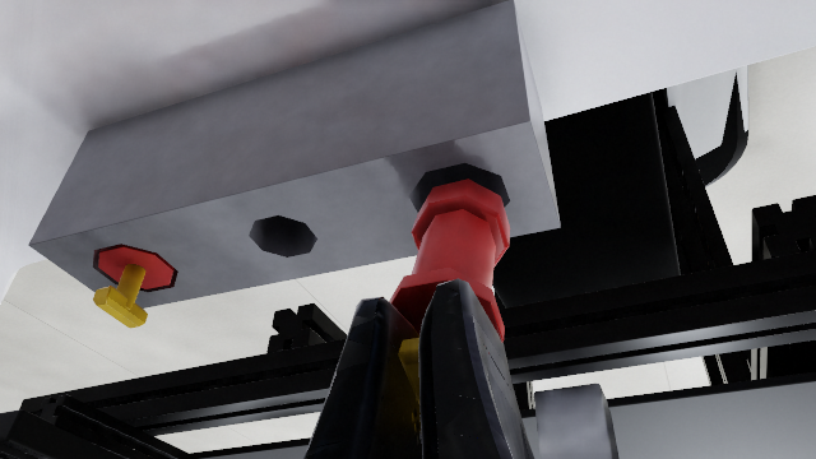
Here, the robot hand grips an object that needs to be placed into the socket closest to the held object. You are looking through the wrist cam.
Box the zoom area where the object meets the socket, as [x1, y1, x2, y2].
[350, 100, 590, 340]
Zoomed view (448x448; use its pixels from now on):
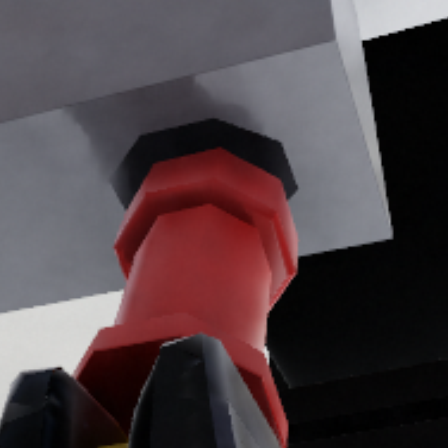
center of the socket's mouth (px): (203, 184)
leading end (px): (211, 223)
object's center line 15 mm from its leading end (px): (198, 287)
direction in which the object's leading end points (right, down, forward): [0.17, -0.47, 0.86]
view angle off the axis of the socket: 49°
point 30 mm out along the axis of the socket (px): (209, 397)
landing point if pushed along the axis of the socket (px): (209, 182)

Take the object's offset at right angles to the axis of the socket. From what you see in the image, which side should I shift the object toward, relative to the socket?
The left

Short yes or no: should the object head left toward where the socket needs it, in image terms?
Yes

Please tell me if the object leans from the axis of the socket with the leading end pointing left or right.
right

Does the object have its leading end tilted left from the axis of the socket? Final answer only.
no

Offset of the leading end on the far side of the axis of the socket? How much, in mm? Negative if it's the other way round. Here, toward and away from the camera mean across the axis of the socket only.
-0.5

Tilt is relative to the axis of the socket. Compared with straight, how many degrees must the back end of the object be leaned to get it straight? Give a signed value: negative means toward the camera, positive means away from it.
+23°

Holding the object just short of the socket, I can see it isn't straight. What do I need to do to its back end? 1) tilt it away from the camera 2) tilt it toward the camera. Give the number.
1
